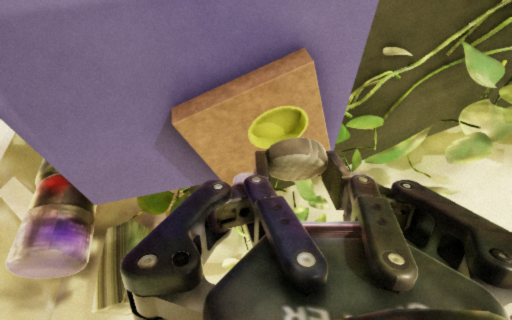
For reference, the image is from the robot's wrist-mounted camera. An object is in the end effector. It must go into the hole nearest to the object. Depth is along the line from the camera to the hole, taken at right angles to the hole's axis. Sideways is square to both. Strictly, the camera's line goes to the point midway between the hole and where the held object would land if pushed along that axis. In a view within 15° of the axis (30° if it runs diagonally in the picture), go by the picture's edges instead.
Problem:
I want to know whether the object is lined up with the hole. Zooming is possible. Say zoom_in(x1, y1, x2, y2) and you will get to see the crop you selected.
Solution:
zoom_in(210, 70, 340, 200)
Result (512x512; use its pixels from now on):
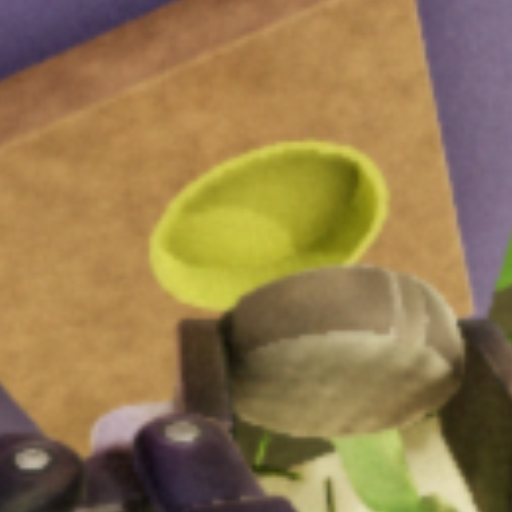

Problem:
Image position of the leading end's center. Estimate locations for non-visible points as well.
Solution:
x=328, y=317

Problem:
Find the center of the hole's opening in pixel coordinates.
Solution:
x=269, y=232

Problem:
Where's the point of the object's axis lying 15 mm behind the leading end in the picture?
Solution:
x=337, y=394

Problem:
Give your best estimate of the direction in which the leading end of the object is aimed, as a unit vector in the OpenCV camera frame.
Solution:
[-0.01, -0.84, 0.54]

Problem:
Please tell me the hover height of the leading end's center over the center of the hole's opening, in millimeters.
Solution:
26.6 mm

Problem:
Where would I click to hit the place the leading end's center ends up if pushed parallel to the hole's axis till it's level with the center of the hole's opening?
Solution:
x=284, y=213

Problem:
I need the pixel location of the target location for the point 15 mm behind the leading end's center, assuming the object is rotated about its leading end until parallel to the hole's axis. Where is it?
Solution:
x=358, y=385

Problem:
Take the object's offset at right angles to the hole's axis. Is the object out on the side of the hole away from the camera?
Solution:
No

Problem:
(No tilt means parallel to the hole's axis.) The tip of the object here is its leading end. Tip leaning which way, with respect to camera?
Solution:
Toward the camera.

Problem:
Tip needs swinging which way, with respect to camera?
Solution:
Away from the camera.
